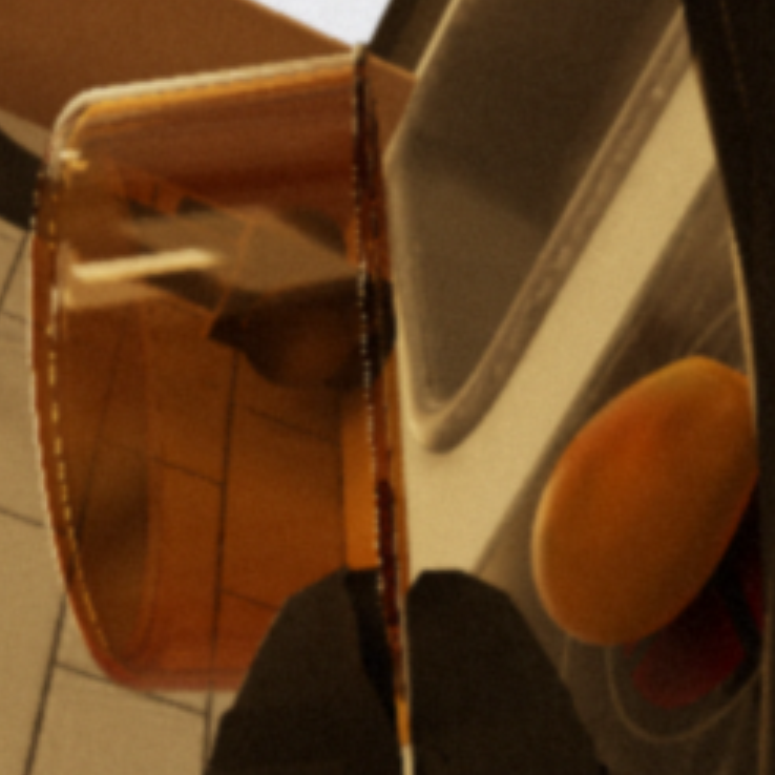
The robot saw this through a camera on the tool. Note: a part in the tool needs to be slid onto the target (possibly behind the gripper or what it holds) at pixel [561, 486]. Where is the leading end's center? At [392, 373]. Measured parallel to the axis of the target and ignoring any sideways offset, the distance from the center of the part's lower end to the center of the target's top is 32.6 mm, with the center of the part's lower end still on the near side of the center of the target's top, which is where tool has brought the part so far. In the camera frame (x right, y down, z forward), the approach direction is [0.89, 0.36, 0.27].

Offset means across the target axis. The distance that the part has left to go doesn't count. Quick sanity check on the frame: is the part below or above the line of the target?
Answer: Above
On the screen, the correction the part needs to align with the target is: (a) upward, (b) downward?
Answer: (b) downward
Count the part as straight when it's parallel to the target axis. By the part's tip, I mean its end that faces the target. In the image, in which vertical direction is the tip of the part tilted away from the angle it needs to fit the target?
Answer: Up
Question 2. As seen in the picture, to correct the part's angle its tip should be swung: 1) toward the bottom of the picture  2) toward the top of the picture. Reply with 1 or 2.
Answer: 1
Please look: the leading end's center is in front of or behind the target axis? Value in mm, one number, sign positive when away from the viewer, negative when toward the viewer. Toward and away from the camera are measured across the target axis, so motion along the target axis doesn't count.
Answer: -13
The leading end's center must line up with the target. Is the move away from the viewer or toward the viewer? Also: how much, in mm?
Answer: 13 mm away
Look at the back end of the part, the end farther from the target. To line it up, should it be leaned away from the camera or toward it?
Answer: Toward it
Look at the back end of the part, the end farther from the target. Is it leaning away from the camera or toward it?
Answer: Away
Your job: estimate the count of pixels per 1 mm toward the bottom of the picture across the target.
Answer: 6.9
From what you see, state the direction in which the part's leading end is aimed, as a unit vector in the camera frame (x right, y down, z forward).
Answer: [1.00, -0.07, 0.00]
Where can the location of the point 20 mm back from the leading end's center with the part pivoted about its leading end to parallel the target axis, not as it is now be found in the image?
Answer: [251, 315]
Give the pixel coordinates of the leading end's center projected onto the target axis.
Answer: [356, 403]
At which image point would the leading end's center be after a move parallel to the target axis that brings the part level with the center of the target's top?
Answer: [607, 462]
